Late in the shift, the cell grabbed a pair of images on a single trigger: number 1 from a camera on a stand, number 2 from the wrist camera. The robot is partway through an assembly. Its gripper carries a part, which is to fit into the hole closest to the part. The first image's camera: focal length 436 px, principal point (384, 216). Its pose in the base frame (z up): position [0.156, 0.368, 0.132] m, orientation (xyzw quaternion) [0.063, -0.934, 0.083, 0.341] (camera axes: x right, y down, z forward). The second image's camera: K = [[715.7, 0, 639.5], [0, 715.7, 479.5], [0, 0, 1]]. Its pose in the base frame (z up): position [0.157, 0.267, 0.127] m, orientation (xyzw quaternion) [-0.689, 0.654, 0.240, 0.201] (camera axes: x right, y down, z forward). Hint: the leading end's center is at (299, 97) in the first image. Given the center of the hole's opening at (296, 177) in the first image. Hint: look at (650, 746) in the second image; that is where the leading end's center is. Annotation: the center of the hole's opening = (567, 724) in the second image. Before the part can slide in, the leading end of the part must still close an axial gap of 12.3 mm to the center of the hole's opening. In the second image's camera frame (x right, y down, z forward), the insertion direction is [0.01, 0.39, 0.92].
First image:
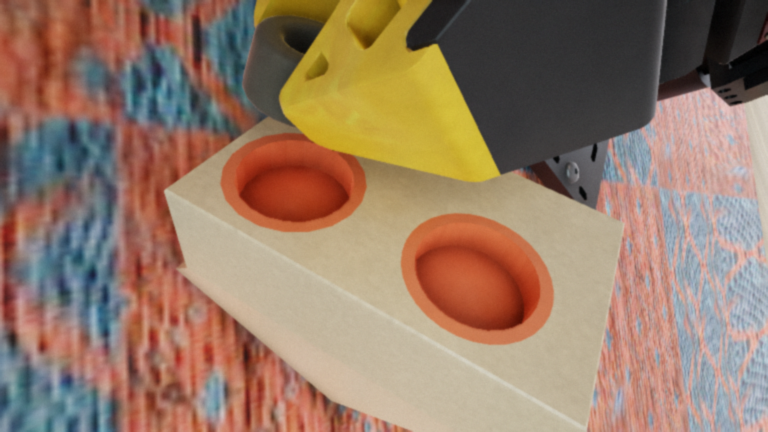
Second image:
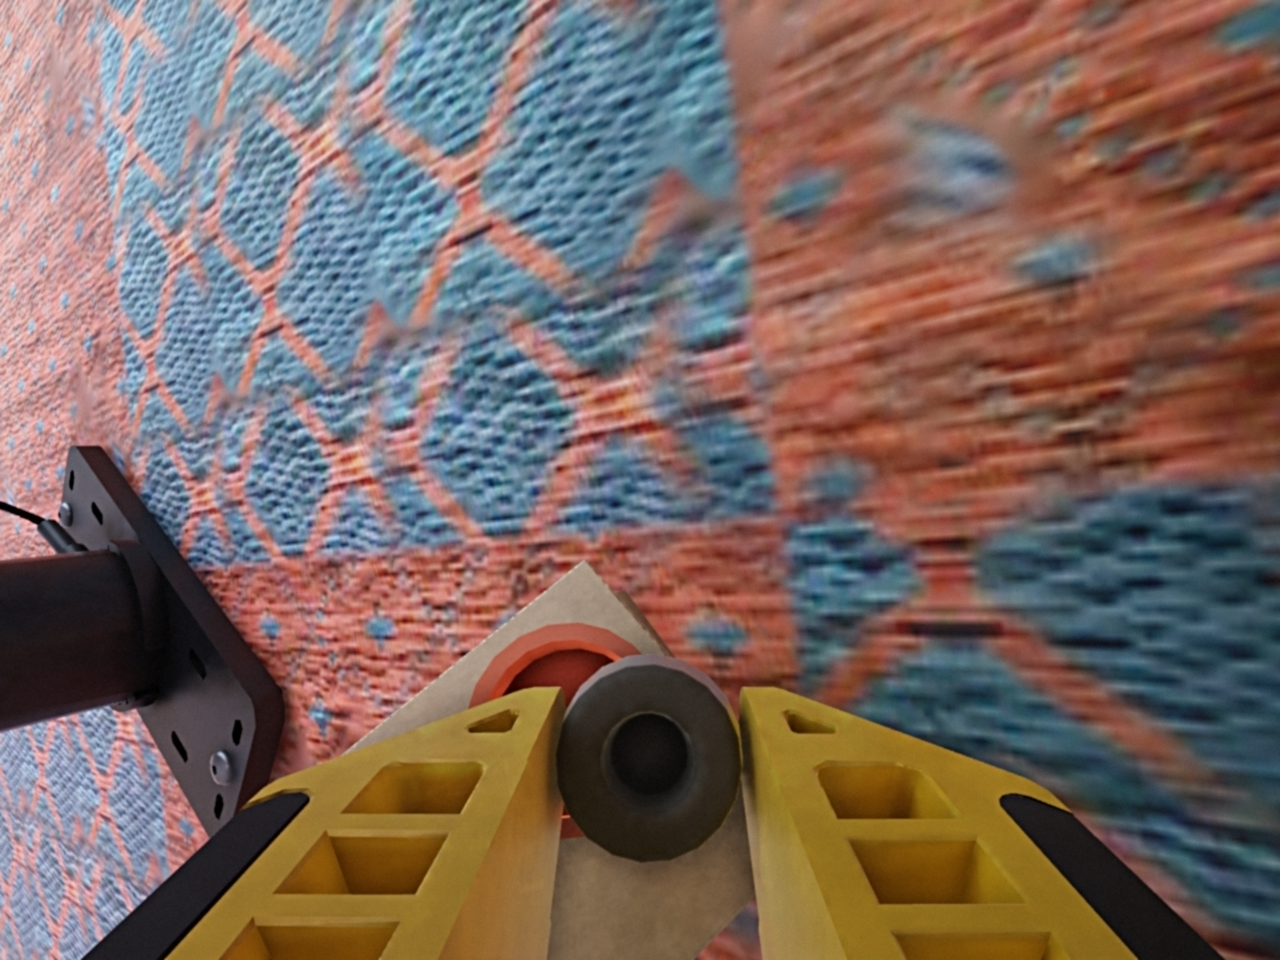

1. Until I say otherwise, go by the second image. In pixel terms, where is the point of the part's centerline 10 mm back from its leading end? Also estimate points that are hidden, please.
(648, 757)
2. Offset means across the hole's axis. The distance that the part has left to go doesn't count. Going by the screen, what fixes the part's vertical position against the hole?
Bring it higher
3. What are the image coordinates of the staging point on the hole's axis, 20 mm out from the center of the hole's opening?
(552, 713)
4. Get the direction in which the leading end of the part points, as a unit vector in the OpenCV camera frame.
[0.03, 0.22, 0.97]
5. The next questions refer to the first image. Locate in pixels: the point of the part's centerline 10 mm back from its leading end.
(308, 58)
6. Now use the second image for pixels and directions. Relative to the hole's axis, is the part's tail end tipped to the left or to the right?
left
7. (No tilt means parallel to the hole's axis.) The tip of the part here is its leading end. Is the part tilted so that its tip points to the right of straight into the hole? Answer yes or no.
yes
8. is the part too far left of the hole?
no
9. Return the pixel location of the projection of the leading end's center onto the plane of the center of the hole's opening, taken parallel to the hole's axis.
(649, 750)
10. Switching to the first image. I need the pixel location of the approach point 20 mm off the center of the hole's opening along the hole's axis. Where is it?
(297, 103)
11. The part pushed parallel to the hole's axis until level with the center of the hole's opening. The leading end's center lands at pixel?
(298, 139)
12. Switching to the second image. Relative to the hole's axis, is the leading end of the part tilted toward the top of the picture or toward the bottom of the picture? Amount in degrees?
10° up
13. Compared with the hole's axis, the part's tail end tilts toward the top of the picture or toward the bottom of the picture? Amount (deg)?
10° down
